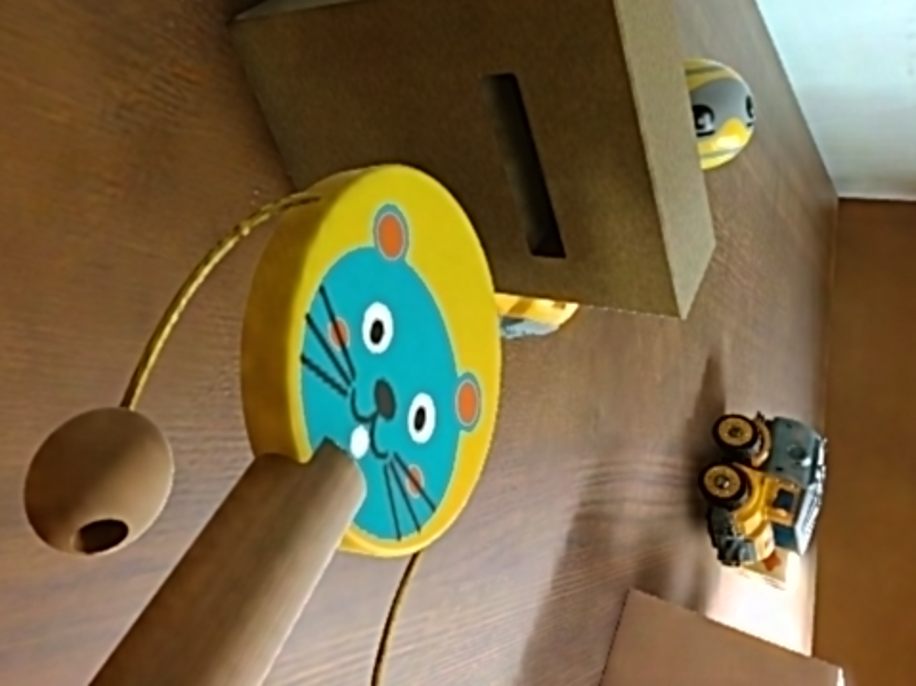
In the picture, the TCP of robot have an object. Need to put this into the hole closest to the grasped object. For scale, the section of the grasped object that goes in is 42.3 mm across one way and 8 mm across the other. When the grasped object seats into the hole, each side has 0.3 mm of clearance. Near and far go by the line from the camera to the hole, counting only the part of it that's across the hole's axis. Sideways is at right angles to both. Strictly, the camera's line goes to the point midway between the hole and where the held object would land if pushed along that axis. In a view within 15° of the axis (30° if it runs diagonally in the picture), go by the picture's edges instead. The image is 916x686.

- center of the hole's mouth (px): (523, 171)
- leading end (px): (459, 242)
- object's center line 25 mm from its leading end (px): (395, 343)
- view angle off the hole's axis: 42°
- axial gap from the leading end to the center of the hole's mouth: 28 mm
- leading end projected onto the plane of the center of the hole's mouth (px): (529, 159)
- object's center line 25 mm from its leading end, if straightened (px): (374, 342)

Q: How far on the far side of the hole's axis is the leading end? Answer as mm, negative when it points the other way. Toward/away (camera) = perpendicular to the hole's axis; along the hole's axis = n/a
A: -3

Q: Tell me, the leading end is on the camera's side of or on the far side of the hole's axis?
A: camera's side

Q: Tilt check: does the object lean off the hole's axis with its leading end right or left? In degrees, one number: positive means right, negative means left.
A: -5

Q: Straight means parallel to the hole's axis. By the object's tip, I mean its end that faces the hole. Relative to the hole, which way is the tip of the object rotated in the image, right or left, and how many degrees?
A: Left, 5 degrees

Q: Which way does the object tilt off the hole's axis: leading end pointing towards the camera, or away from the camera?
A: away

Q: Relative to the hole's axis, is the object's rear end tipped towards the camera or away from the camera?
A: towards

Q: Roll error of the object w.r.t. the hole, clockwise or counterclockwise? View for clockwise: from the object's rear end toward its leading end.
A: counterclockwise

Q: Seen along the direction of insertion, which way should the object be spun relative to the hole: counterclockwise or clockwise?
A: It should be spun clockwise.
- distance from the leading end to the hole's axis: 3 mm
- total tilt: 9°
